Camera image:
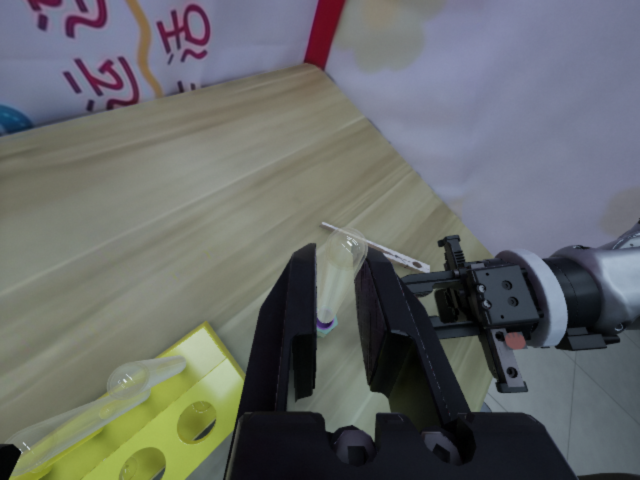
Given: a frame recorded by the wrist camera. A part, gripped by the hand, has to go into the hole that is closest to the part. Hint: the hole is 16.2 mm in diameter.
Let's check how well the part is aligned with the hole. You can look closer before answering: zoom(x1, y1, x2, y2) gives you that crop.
zoom(270, 280, 370, 380)
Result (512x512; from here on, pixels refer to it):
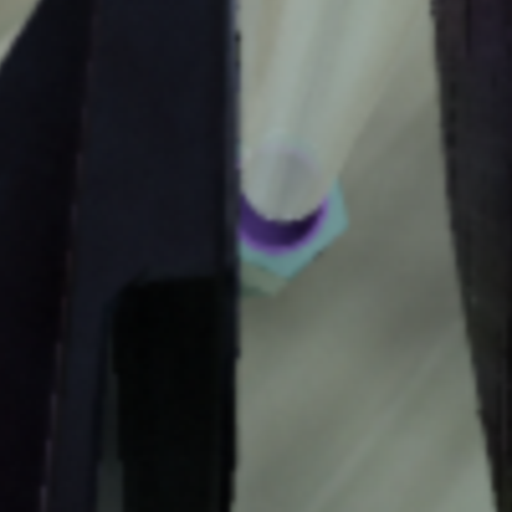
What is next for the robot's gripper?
Move the part 0.5 mm left and 1.8 mm down in the image. Then push it straight in.
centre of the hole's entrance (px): (276, 198)
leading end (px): (284, 174)
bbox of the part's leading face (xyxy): [239, 128, 330, 221]
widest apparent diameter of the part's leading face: 94 px
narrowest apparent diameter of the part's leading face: 90 px
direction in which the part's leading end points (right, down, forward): [-0.03, 0.42, 0.91]
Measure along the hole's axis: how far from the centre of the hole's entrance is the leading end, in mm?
Hard to tell when looking along the axis: probably 7 to 32 mm. A side view would settle it.
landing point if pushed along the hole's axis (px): (279, 187)
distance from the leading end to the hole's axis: 1.9 mm
